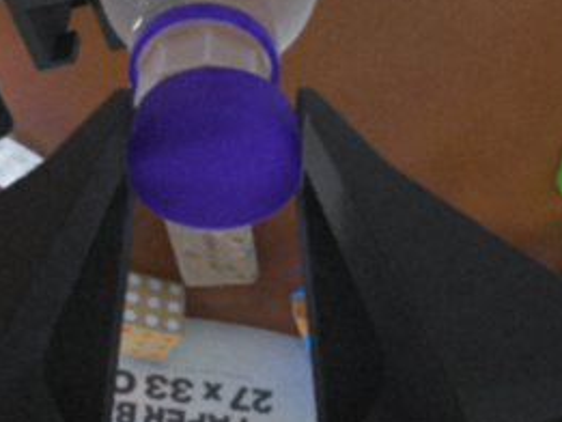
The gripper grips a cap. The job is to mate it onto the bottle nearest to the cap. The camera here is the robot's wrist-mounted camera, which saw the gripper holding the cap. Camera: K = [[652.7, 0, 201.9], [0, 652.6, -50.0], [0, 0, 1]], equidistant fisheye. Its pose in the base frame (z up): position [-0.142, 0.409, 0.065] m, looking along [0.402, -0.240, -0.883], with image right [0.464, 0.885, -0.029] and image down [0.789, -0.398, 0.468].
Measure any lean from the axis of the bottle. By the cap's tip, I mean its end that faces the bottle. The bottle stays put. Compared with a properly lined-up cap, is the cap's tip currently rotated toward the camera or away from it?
The tip is rotated 2° away from the camera.
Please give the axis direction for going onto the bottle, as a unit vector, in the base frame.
[0.00, 0.00, -1.00]
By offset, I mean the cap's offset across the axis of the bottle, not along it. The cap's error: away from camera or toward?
Away from the camera.
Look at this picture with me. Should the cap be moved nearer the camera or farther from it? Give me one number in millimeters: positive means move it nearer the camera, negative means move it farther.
+3 mm
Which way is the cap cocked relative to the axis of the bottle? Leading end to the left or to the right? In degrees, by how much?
1 deg left
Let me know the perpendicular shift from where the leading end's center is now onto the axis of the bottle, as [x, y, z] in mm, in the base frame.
[-3.4, -0.7, 0.0]
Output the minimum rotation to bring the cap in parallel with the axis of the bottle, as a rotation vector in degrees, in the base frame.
[2, 2, 0]
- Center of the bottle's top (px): (202, 111)
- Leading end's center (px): (214, 132)
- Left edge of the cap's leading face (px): (131, 129)
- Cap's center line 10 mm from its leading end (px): (214, 171)
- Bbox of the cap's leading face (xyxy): [131, 65, 297, 188]
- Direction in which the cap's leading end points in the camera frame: [0.01, -0.43, 0.90]
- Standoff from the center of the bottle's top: 3 mm
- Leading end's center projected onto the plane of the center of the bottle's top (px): (214, 122)
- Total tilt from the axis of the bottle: 3 deg
